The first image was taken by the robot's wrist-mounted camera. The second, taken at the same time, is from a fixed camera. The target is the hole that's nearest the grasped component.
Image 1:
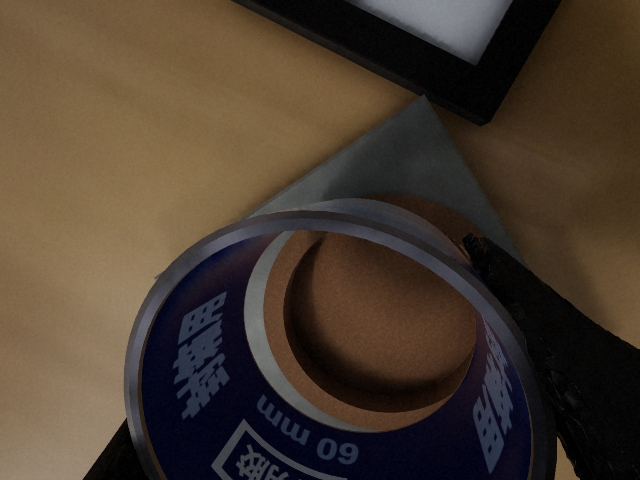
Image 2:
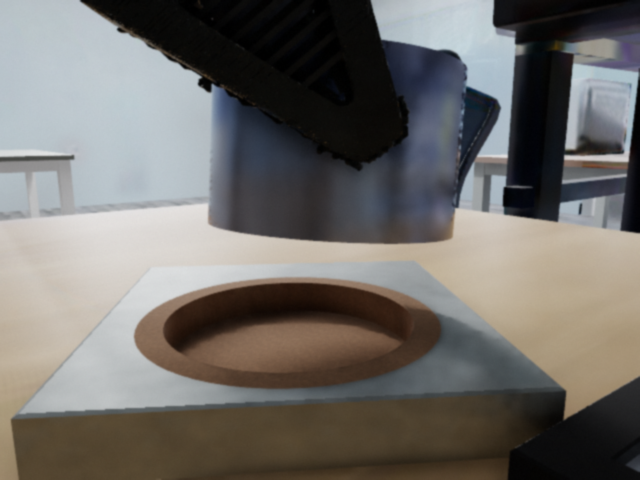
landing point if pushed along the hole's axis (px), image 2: x=329, y=311
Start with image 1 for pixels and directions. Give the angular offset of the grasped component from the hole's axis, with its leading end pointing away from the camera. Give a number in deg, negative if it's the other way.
+1.0
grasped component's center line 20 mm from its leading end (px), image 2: x=333, y=169
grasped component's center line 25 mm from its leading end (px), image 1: x=337, y=360
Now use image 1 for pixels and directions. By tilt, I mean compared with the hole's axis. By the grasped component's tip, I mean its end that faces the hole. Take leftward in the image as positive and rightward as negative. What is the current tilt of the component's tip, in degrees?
-5.4°
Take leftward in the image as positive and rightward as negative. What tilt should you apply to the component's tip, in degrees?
5.4°
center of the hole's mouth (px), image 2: x=290, y=317
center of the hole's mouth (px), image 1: x=384, y=319
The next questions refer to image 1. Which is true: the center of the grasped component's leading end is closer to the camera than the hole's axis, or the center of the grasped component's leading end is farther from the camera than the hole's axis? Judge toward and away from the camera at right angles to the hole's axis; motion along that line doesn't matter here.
closer
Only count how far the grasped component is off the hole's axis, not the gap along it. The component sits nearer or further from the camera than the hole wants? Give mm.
Nearer, 10 mm.
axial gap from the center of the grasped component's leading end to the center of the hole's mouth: 31 mm
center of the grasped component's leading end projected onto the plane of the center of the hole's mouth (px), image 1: x=355, y=295
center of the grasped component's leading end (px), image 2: x=329, y=226
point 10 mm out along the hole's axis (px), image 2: x=289, y=289
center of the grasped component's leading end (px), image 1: x=351, y=325
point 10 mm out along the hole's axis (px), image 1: x=384, y=328
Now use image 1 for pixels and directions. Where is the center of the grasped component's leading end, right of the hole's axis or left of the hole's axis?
left
